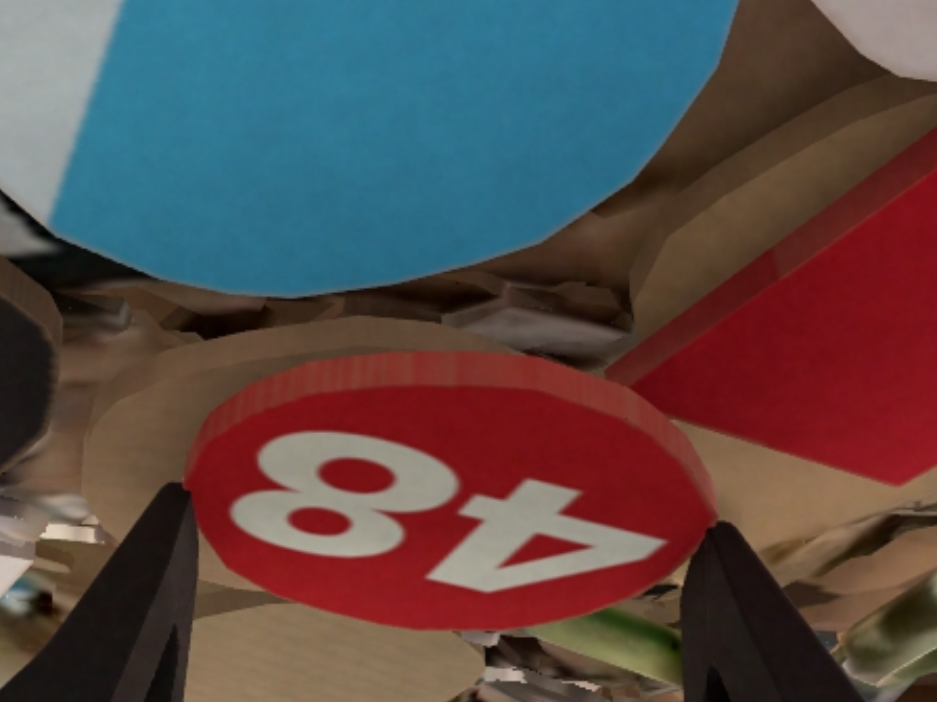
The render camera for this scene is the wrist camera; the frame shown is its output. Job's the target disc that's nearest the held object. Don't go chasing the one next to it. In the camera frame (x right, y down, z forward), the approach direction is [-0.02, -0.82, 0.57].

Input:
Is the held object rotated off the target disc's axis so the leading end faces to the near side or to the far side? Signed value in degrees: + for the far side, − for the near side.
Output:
1
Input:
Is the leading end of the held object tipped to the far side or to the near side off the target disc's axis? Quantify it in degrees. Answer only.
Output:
1° to the far side
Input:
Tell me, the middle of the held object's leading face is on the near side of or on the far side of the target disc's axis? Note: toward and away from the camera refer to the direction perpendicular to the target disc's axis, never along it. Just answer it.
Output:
near side
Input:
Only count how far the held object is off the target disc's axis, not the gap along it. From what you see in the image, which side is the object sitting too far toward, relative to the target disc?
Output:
The right
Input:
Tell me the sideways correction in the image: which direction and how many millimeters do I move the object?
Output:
Left, 12.7 mm
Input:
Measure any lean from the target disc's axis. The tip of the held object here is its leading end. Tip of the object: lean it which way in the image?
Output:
Left
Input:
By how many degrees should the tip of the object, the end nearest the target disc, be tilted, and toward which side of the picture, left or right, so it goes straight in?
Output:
6° to the left
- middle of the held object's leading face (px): (446, 495)
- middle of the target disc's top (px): (332, 490)
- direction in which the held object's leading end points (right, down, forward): [0.08, -0.81, 0.58]
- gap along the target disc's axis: 5.9 mm
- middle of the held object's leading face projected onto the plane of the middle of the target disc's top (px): (442, 448)
